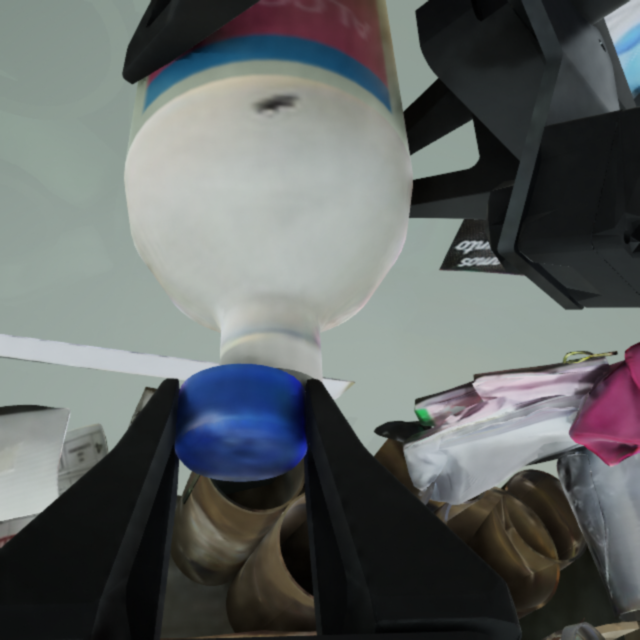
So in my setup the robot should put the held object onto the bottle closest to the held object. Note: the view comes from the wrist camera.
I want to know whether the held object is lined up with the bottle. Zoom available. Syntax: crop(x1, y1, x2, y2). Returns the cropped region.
crop(90, 240, 410, 560)
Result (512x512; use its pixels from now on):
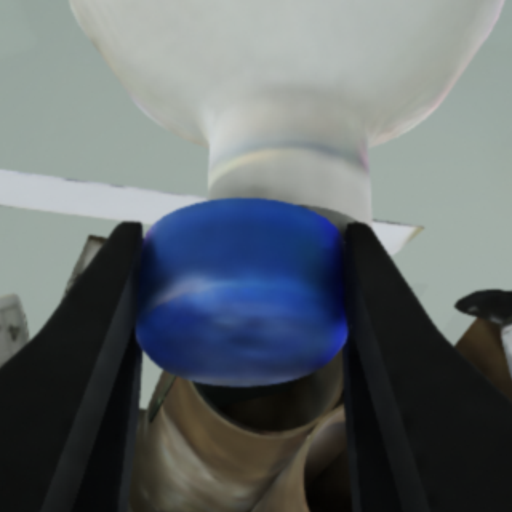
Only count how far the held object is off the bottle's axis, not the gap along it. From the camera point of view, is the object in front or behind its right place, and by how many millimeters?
In front, 3.2 mm
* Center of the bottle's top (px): (289, 247)
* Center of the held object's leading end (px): (244, 249)
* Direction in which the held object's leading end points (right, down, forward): [-0.04, -0.82, 0.57]
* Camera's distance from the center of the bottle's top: 17.1 cm
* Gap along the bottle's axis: 2.1 mm
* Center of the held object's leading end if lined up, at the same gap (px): (289, 260)
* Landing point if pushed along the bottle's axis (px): (244, 236)
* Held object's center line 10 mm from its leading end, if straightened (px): (243, 314)
